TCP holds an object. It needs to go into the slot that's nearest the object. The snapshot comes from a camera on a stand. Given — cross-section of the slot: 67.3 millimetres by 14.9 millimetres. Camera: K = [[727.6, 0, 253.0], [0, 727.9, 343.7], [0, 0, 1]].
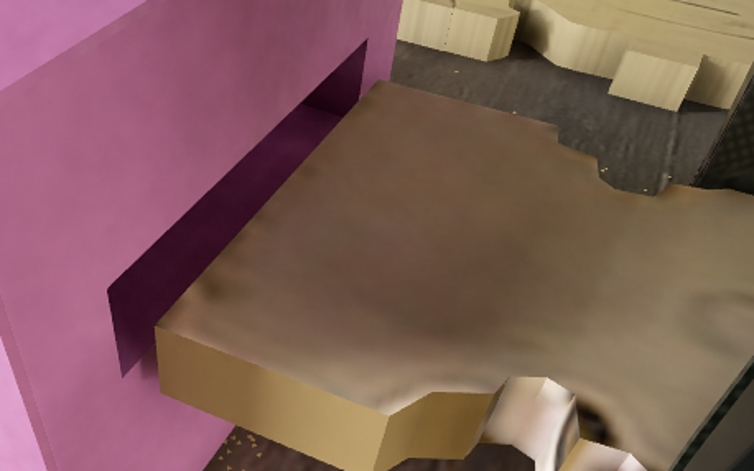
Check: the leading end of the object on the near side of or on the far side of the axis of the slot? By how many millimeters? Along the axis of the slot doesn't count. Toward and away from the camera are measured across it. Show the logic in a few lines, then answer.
Leading end at (283, 213), slot at (262, 184)
Gap along the axis ≈ 3.4 mm
Pushed straight in, it lands at (263, 205)
Its miss has a component of 8.0 px to the far side
Scale that way ≈ 2.67 px/mm
Offset = 8.0 / 2.67 = 3.0 mm
Answer: 3.0 mm to the far side
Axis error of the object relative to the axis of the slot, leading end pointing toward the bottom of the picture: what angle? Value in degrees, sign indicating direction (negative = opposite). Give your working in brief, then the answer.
Leading end at (283, 213)
50 mm back along its center line: (651, 342)
If it were straight, that would be at (648, 349)
The difference has a component of 7.7 px toward the top of the picture
At about 8.47 px/mm, that's 7.7 / 8.47 = 0.9 mm
Its rear end leans asin(0.9 / 50) = 1° that way, so its leading end points toward the bottom of the picture
Answer: 1
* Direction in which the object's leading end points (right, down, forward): [-0.87, -0.37, 0.32]
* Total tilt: 1°
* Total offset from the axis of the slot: 4.1 mm
